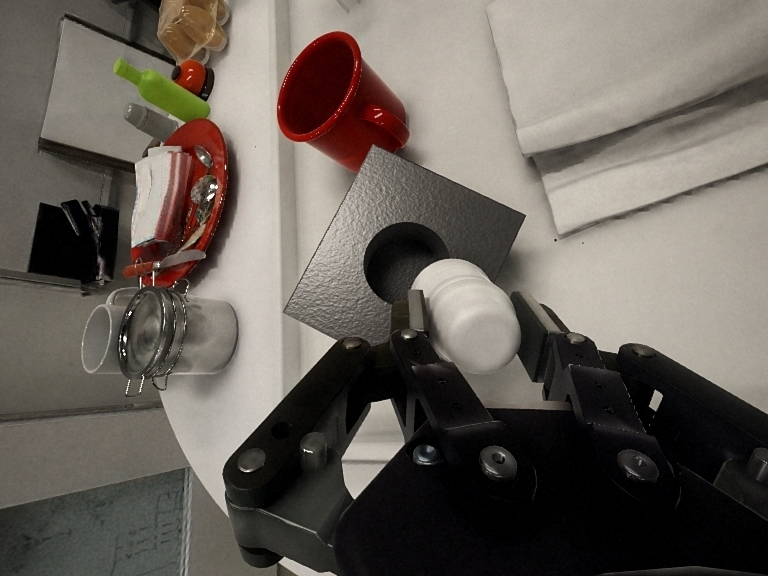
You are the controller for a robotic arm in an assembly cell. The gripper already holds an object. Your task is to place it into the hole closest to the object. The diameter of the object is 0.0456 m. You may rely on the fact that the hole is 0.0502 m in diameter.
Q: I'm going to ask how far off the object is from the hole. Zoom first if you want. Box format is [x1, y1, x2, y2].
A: [260, 80, 600, 420]
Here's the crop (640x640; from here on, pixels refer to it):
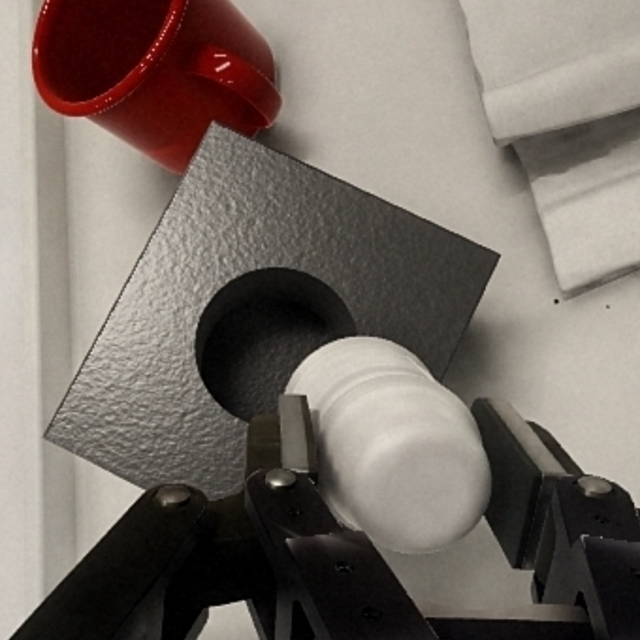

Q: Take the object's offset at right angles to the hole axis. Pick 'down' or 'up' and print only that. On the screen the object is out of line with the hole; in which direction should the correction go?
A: up

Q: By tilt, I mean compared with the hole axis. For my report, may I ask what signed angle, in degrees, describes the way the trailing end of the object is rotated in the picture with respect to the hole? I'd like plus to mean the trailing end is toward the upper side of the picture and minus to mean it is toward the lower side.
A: -17°

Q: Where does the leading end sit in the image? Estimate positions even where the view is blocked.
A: [359, 415]

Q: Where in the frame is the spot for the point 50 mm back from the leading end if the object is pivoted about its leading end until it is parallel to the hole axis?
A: [398, 391]

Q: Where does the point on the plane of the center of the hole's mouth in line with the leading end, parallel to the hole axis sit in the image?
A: [354, 418]

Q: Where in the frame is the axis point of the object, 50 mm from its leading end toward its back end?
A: [396, 460]

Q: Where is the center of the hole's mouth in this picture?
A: [276, 346]
